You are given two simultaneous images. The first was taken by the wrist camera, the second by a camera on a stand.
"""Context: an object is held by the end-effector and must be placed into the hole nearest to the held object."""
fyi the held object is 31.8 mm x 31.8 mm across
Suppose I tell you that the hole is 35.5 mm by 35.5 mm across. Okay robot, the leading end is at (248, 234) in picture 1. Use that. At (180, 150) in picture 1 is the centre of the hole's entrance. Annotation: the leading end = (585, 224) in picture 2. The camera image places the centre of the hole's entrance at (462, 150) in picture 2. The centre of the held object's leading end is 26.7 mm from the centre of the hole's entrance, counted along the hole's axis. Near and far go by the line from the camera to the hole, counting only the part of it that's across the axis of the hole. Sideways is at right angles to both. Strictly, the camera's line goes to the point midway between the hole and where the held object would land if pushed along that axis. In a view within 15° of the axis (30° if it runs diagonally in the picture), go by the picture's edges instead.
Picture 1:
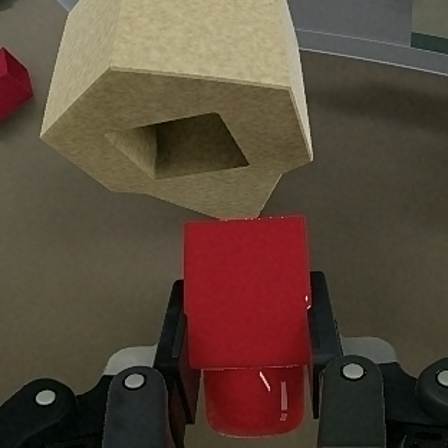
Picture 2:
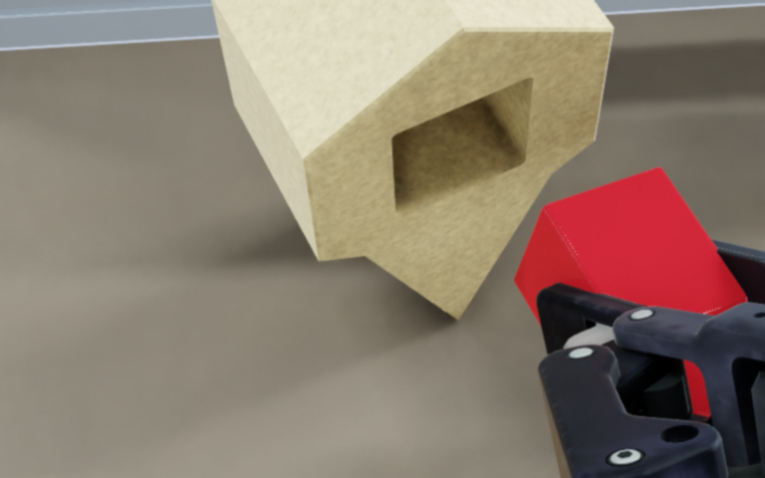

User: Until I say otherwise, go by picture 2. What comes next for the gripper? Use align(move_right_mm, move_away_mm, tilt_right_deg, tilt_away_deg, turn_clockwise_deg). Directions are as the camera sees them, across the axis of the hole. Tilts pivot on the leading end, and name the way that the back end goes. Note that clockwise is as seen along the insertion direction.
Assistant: align(-14.5, -13.6, 1, -1, -10)

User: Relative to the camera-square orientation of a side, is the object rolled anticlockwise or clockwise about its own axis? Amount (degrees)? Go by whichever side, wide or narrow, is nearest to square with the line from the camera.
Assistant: clockwise, 31°
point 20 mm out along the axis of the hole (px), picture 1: (179, 211)
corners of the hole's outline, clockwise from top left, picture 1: (102, 134), (217, 111), (250, 165), (153, 180)
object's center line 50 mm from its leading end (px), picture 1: (255, 408)
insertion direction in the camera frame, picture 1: [-0.04, -0.90, 0.43]
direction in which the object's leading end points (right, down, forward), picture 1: [-0.04, -0.91, 0.41]
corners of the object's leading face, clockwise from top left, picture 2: (542, 205), (662, 164), (624, 242), (512, 281)
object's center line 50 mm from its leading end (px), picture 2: (701, 405)
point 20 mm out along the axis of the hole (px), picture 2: (503, 215)
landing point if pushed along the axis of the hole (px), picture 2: (529, 139)
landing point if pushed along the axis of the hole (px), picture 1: (244, 152)

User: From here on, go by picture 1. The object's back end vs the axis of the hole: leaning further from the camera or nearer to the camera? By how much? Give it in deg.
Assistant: further, 1°
